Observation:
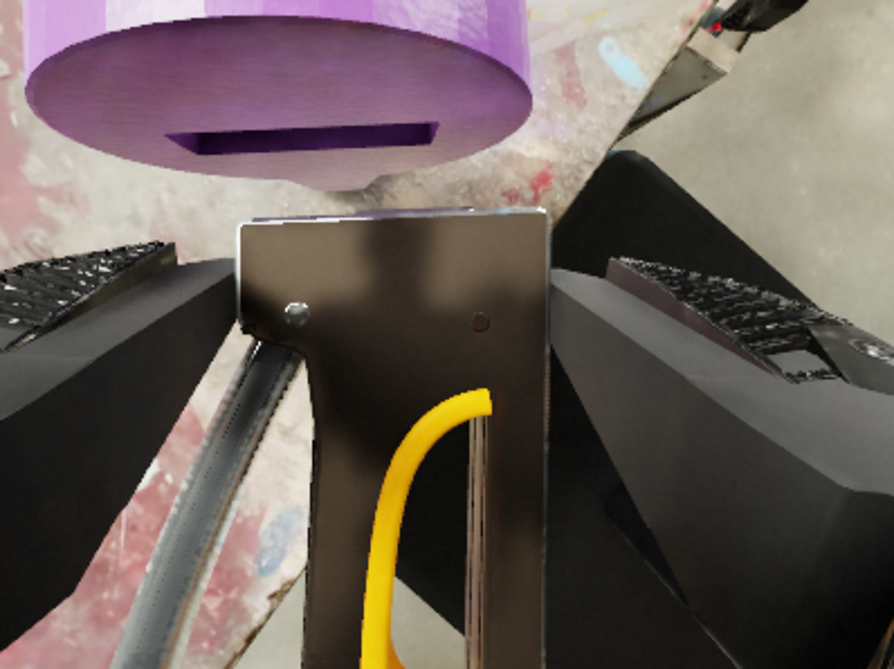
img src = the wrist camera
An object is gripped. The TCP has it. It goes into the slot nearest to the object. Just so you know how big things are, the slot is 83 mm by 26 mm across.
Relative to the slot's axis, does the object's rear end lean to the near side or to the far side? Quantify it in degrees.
near side, 1.2°
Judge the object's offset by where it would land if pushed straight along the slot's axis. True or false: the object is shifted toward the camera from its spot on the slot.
True
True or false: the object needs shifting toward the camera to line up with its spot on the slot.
False
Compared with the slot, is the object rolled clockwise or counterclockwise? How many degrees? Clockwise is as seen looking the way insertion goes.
counterclockwise, 1.1°
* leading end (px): (393, 211)
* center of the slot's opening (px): (309, 140)
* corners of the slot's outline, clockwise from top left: (159, 134), (440, 121), (430, 144), (198, 155)
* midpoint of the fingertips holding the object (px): (392, 255)
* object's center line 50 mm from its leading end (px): (400, 398)
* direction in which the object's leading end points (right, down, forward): [-0.04, -1.00, 0.07]
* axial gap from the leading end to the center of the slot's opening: 27.3 mm
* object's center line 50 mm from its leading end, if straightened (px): (403, 397)
